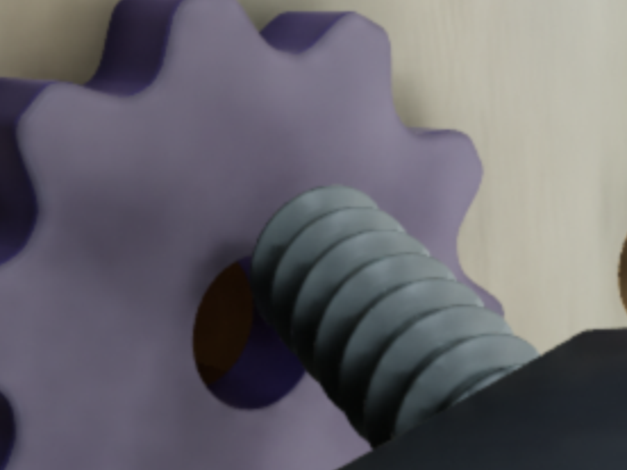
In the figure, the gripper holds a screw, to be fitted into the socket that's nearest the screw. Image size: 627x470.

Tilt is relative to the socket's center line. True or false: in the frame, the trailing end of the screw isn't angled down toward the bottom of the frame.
False

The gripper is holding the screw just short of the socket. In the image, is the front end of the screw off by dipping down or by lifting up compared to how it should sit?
up

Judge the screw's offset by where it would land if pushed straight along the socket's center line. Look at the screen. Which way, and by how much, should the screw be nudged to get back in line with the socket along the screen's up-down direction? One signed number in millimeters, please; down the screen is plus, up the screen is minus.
+7.1 mm

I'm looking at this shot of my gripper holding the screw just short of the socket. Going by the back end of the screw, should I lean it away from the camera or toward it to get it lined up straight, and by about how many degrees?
Away from the camera, 11°

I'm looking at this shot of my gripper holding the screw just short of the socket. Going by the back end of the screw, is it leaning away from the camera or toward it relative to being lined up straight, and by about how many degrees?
Toward the camera, 11°

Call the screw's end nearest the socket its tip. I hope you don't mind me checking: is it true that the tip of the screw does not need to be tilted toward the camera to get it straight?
No

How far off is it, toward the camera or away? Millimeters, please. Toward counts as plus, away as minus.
+2.5 mm

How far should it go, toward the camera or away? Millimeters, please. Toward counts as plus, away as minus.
-2.5 mm
